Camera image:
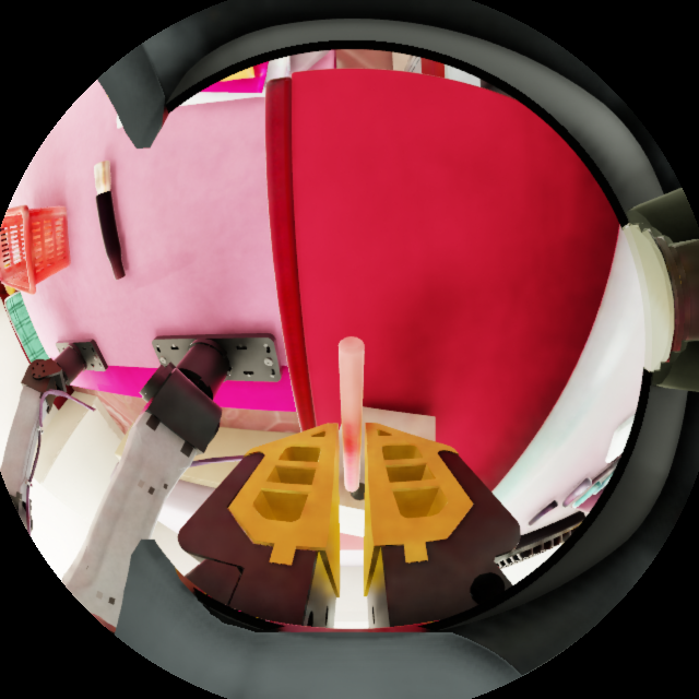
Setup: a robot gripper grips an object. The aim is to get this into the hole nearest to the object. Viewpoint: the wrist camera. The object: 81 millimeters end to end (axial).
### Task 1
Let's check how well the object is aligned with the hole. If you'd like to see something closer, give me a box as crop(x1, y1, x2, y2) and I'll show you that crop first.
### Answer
crop(310, 430, 420, 540)
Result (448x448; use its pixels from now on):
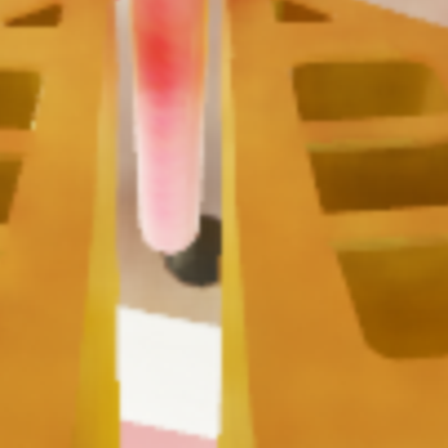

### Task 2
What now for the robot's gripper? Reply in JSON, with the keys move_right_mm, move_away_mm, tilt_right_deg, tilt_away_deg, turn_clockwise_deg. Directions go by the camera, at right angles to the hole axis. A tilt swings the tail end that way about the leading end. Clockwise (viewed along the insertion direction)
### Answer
{"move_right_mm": 3.8, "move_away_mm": -0.6, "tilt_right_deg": 0, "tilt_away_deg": -1, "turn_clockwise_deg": 0}

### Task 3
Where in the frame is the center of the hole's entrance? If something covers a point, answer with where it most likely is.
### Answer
(199, 250)

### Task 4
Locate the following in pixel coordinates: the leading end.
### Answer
(169, 226)

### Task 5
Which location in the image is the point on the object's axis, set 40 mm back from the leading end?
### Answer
(169, 31)

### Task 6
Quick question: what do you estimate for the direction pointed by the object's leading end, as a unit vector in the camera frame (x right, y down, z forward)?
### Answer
[0.01, 0.84, 0.54]

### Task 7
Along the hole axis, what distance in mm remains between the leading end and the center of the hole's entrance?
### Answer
5.7 mm

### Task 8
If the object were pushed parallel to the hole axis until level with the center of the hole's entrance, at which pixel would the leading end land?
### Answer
(169, 245)
